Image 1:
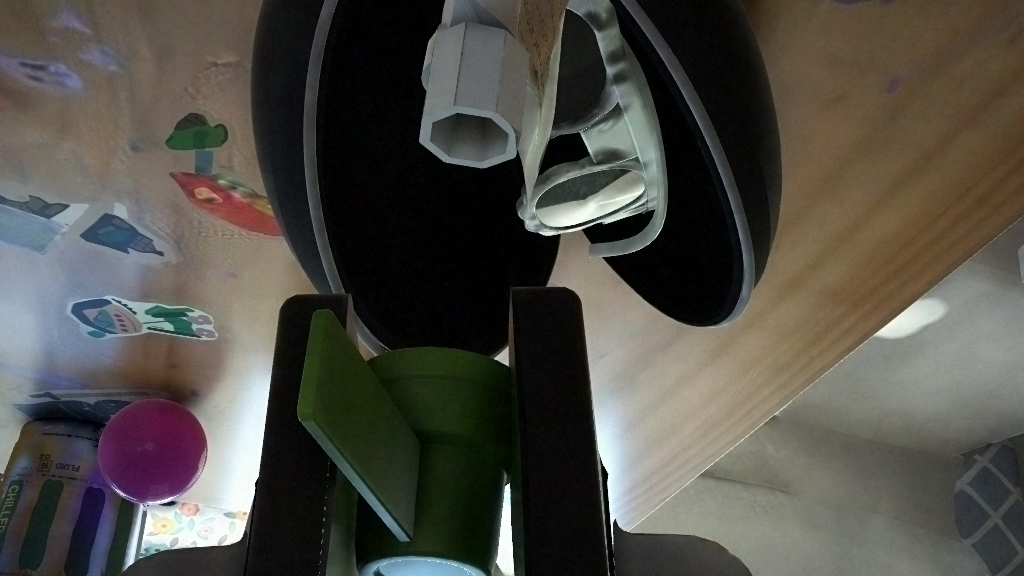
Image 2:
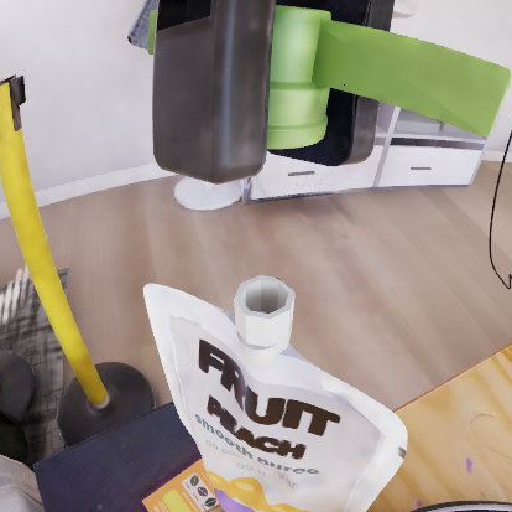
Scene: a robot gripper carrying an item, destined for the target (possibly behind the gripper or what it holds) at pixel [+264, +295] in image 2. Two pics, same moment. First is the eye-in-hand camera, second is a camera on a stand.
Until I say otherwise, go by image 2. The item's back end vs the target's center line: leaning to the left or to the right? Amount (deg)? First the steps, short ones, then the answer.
Leading end at [267, 131]
20 mm back along its center line: [285, 5]
If it were straight, that would be at [287, 6]
The difference has a component of 2.4 px to the left
At about 7.19 px/mm, that's 2.4 / 7.19 = 0.3 mm
Its back end leans asin(0.3 / 20) = 1° that way, so its leading end points to the right
So: 1 degree left
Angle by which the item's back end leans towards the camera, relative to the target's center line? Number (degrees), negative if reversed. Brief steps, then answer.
If it were straight, the item would be seen about 68° from end-on
It's seen about 72° from end-on
Its back end leans 72 - 68 = 4° further from the camera, so its leading end points nearer to the camera
So: -4
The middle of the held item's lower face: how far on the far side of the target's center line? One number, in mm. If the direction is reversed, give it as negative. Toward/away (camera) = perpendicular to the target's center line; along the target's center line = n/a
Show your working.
Image 2: leading end at [267, 131], target at [264, 295]
Image 1: leading end at [440, 386], target at [469, 138]
Let g be the gap along the axis, d the offset away from image 2's camera, and s the offset to the right in image 2
s ≈ -1.7 mm
In image 2 it looks 25.9 mm out along the axis: 0.71 g + 0.7 d + 0.01 s = 25.9
In image 1 it looks 25.3 mm out along the axis: 0.82 g - 0.48 d + 0.32 s = 25.3
Solving: g = 33.4 mm, d = 3.2 mm
So: +3.2
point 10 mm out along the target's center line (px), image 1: [460, 210]
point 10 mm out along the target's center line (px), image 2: [266, 257]
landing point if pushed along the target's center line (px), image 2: [256, 285]
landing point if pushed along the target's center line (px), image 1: [474, 121]
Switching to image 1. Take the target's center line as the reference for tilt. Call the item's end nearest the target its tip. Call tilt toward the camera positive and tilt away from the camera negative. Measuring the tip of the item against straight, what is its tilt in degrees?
-4°
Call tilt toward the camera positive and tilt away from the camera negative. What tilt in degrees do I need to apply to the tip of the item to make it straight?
+4°
